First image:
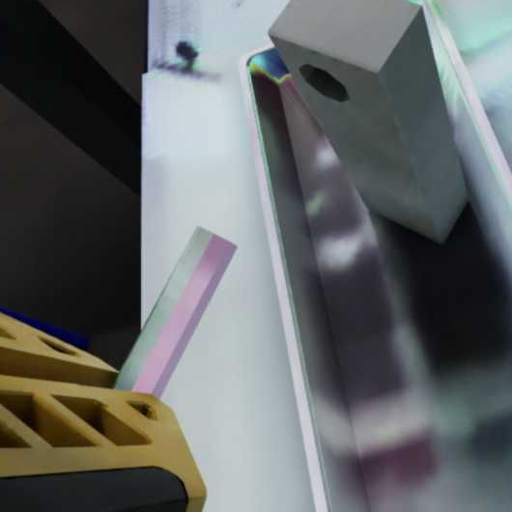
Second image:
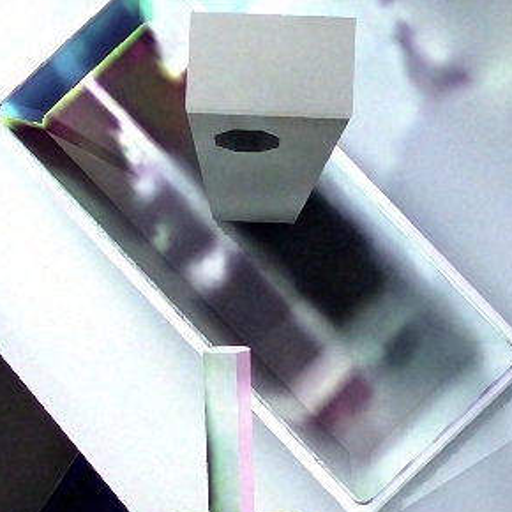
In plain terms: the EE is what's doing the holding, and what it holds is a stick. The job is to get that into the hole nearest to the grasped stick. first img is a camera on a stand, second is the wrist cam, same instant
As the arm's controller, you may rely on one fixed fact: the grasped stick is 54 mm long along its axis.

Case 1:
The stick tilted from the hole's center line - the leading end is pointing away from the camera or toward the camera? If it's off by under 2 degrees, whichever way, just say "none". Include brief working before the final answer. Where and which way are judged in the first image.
Leading end at (217, 236)
20 mm back along its center line: (160, 345)
If it were straight, that would be at (147, 338)
The difference has a component of 0.6 px away from the camera
At about 0.62 px/mm, that's 0.6 / 0.62 = 1.0 mm
Its back end leans asin(1.0 / 20) = 3° that way, so its leading end points toward the camera
So: toward

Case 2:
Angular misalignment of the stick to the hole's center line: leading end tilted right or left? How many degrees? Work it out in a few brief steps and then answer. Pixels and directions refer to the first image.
Leading end at (217, 236)
20 mm back along its center line: (160, 345)
If it were straight, that would be at (147, 338)
The difference has a component of 14.5 px right
At about 6.09 px/mm, that's 14.5 / 6.09 = 2.4 mm
Its back end leans asin(2.4 / 20) = 7° that way, so its leading end points left
So: left, 7 degrees

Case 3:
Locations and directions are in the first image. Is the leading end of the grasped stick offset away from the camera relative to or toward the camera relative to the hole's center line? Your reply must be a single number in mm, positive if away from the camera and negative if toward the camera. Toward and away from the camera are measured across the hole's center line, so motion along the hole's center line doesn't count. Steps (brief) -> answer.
The first image: leading end at (217, 236), hole at (324, 83)
The second image: leading end at (226, 349), hole at (247, 141)
Let g be the gap along the axis, d the offset away from the first image's camera, and s the offset to the right in the first image
s ≈ -0.4 mm
In the first image it looks 31.8 mm out along the axis: 0.93 g + 0.36 d = 31.8
In the second image it looks -1.9 mm across the axis (right is positive): -0.55 d + 0.84 s = -1.9
Solving: g = 33.1 mm, d = 2.8 mm
So: 2.8
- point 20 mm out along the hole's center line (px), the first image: (262, 173)
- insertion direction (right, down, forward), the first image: [0.54, -0.80, 0.27]
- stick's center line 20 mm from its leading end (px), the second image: (230, 471)
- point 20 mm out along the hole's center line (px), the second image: (241, 268)
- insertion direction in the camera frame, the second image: [0.04, -1.00, 0.03]
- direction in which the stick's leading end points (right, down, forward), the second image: [-0.03, -1.00, -0.08]
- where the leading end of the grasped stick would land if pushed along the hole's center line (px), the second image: (235, 145)
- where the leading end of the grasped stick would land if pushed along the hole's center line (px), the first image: (319, 87)
